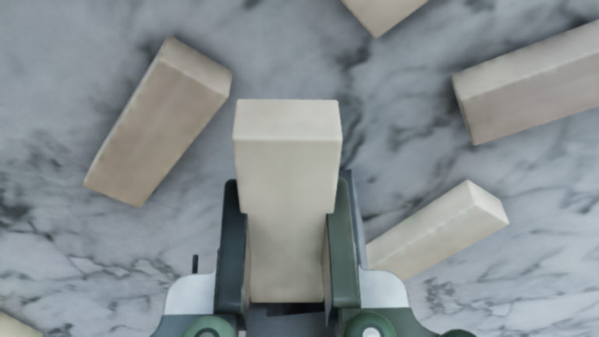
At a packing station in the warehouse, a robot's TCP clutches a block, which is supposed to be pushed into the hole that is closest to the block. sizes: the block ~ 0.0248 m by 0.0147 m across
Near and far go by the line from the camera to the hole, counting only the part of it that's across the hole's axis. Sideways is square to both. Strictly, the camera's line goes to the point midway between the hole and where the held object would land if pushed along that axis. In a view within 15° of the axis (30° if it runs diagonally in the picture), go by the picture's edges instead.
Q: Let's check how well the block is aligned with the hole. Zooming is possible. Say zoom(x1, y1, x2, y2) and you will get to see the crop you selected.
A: zoom(120, 47, 410, 337)
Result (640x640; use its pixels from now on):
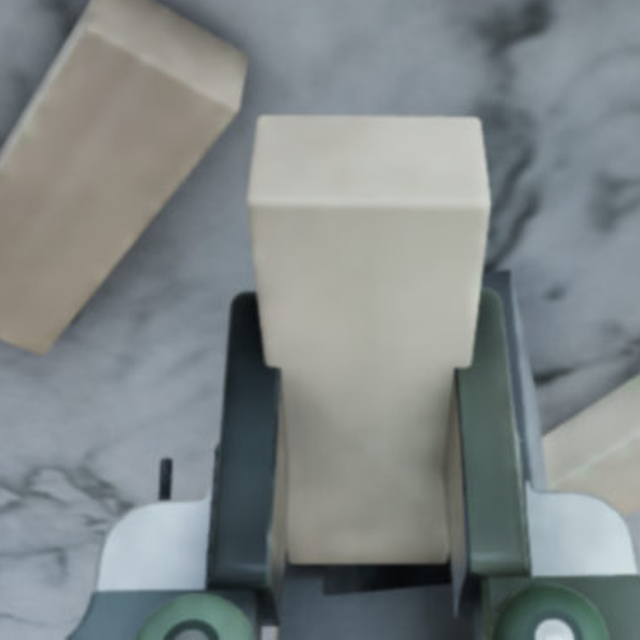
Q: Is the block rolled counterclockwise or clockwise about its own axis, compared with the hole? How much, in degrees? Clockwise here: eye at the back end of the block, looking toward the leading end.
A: Counterclockwise, 1 degree
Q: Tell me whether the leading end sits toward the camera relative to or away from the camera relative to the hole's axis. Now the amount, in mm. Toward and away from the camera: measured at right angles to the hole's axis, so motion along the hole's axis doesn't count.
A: Away, 1.8 mm
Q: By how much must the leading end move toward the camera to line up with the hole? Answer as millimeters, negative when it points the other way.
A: 1.8
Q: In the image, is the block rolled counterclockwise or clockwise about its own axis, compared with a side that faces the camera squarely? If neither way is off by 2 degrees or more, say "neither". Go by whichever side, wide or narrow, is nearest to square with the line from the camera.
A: neither
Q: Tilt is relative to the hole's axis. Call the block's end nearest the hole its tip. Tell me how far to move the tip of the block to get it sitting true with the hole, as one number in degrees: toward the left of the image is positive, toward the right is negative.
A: -13°
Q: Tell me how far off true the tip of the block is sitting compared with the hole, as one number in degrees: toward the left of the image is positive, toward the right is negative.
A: 13°
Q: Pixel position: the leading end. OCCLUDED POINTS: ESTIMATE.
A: (367, 523)
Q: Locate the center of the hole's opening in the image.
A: (399, 543)
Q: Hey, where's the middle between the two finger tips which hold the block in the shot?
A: (366, 324)
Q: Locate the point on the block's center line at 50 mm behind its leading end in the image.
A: (368, 316)
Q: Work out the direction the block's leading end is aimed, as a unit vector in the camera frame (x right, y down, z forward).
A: [-0.02, 0.70, 0.72]
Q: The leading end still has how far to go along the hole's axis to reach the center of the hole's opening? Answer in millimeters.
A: 6.9 mm
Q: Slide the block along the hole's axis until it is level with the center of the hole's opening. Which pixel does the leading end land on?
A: (378, 543)
